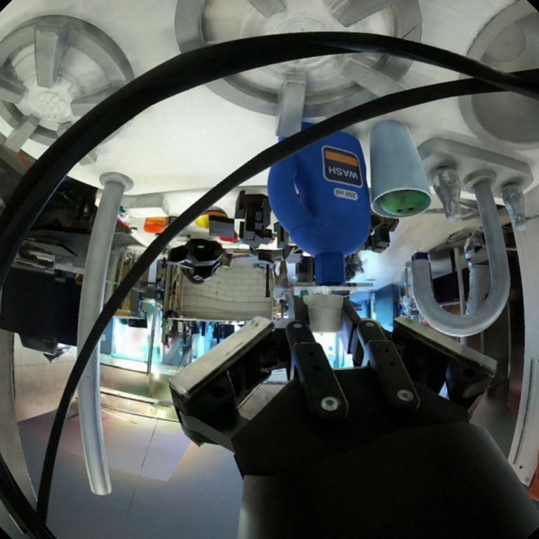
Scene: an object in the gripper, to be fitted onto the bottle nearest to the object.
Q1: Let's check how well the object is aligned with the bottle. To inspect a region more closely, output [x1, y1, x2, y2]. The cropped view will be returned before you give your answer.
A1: [270, 260, 370, 360]
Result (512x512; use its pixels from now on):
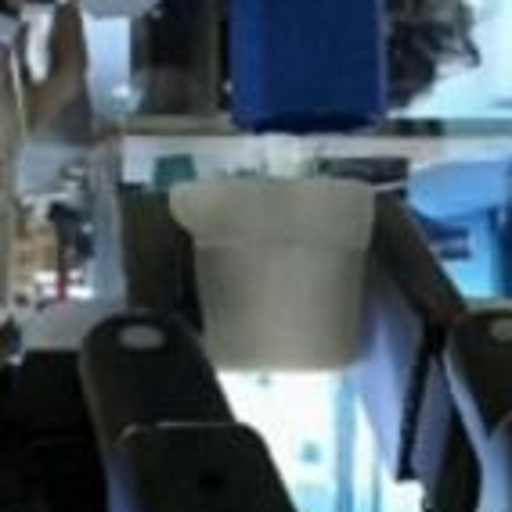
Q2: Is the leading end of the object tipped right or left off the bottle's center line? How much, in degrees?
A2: right, 0.6 deg
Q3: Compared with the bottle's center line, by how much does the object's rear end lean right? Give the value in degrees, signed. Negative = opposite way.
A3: -0.6
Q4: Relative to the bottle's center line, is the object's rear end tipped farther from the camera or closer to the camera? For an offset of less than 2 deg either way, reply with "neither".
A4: neither
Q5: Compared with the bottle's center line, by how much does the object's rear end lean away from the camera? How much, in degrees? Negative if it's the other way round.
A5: 0.9
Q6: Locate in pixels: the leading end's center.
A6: [271, 186]
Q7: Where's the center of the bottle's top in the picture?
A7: [310, 124]
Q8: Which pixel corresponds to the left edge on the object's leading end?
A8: [170, 186]
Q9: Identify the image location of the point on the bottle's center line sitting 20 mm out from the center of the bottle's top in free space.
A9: [311, 283]
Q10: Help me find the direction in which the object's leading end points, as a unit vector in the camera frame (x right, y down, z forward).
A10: [0.03, -0.98, 0.20]
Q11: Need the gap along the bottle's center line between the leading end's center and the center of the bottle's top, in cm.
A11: 0.79 cm
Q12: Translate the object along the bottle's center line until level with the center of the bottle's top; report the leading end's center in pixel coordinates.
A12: [270, 124]
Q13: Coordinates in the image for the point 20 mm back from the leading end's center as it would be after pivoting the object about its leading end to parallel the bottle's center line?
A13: [270, 347]
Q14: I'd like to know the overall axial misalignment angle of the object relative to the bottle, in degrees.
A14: 1.1 deg
